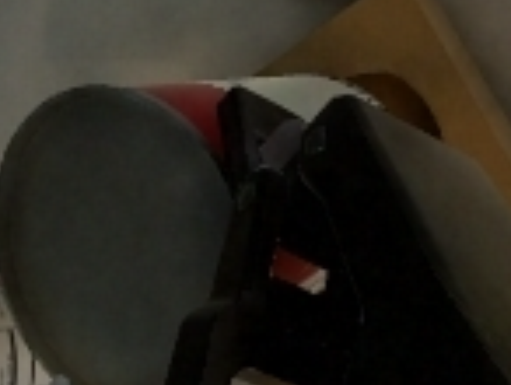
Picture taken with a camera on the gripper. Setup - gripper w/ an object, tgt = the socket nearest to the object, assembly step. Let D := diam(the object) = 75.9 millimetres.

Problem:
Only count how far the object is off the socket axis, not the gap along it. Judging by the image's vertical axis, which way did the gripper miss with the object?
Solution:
Down

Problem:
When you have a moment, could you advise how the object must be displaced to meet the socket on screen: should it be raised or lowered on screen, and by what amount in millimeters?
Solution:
Raised, 5.8 mm

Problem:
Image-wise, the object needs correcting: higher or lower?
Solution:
Higher

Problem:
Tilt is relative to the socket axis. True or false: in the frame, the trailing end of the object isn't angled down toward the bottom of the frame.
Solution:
False

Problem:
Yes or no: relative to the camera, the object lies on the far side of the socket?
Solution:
Yes

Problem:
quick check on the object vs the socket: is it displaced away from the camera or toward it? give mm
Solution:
away from the camera, 5.5 mm

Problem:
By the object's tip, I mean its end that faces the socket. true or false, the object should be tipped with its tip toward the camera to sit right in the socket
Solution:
true

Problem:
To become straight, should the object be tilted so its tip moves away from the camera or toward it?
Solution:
It should be tilted so its tip moves toward the camera.
